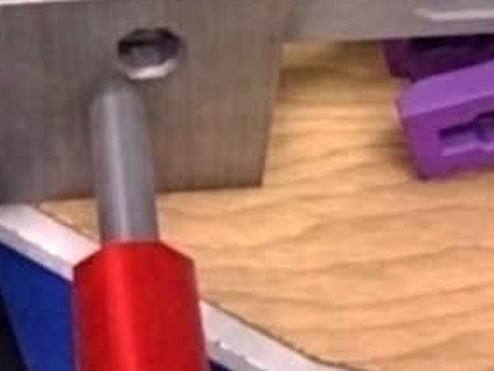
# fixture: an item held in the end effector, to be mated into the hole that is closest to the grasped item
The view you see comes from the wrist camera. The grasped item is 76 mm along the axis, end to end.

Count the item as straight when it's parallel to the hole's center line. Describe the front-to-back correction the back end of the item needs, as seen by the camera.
Leaning away from the camera

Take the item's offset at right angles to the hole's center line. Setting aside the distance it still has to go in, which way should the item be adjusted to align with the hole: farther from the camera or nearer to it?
Nearer

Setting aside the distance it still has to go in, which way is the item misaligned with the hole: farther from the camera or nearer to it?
Farther

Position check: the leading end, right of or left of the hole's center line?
Left

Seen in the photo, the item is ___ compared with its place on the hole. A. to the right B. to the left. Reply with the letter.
B

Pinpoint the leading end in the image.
x=114, y=87

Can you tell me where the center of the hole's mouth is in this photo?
x=149, y=52

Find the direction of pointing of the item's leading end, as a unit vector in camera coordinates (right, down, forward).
[-0.04, -0.70, 0.71]

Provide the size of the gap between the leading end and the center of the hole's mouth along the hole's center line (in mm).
2.3

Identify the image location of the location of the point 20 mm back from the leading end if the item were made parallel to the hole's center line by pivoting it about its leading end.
x=127, y=201

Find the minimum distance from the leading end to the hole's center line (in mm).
7.2
